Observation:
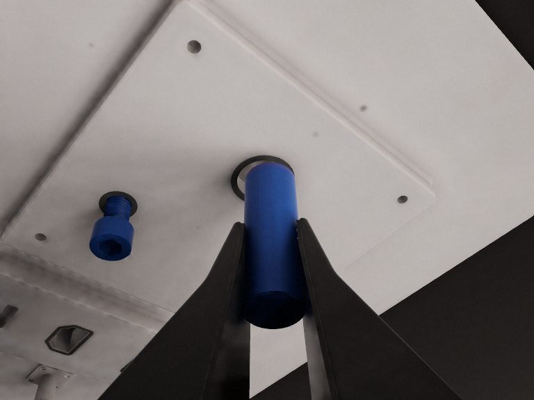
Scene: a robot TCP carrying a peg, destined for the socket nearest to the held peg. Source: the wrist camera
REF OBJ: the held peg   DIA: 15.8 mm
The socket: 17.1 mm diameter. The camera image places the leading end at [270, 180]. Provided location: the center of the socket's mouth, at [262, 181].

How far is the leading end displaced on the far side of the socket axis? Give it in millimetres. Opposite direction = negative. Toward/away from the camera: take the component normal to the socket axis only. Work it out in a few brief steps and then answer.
Leading end at [270, 180], socket at [262, 181]
Gap along the axis ≈ 6.2 mm
Pushed straight in, it lands at [268, 168]
Its miss has a component of 11.5 px closer to the camera
Scale that way ≈ 2.36 px/mm
Offset = 11.5 / 2.36 = 4.9 mm
Final answer: -4.9

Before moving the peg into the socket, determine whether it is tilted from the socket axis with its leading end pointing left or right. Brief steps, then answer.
Leading end at [270, 180]
30 mm back along its center line: [272, 252]
If it were straight, that would be at [280, 251]
The difference has a component of 8.1 px left
At about 3.68 px/mm, that's 8.1 / 3.68 = 2.2 mm
Its rear end leans asin(2.2 / 30) = 4° that way, so its leading end points right
Final answer: right

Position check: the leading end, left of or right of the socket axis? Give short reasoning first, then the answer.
Leading end at [270, 180], socket at [262, 181]
Gap along the axis ≈ 6.2 mm
Pushed straight in, it lands at [268, 168]
Its miss has a component of 7.0 px right
Scale that way ≈ 3.04 px/mm
Offset = 7.0 / 3.04 = 2.3 mm
Final answer: right
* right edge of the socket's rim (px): [288, 177]
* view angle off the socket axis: 40°
